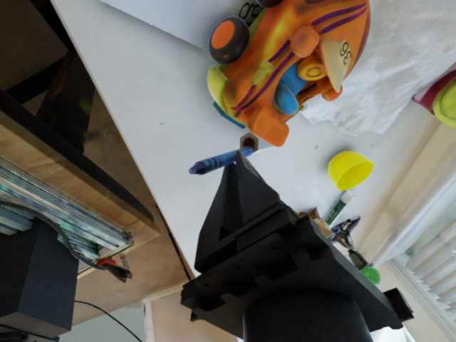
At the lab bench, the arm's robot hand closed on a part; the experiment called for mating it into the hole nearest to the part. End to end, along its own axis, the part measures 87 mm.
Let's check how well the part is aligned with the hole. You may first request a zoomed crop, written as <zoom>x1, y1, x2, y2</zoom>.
<zoom>200, 110, 300, 210</zoom>
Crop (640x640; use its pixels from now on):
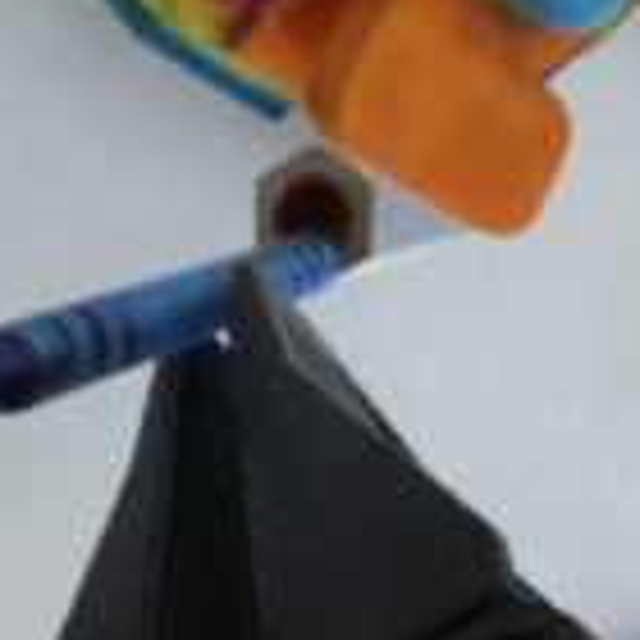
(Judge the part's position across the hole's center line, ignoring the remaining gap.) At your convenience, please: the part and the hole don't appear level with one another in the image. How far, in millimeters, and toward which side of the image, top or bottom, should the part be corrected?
Toward the top, 6 mm
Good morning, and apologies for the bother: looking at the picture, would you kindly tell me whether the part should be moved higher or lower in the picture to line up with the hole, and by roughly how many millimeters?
Higher, by 6 mm
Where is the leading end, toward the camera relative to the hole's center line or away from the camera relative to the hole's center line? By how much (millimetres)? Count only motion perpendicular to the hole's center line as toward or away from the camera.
1 mm away
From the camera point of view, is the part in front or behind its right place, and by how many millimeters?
Behind, 1 mm
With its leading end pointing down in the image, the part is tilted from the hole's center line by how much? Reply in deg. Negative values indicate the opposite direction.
-2
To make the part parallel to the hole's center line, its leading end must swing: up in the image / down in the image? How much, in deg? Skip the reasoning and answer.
2 deg down
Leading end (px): [309, 264]
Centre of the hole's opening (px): [312, 217]
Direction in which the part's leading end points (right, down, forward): [0.45, -0.20, 0.87]
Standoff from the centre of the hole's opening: 2 mm
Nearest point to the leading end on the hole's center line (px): [306, 218]
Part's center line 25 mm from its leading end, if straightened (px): [229, 286]
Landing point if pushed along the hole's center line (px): [315, 263]
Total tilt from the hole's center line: 2 deg
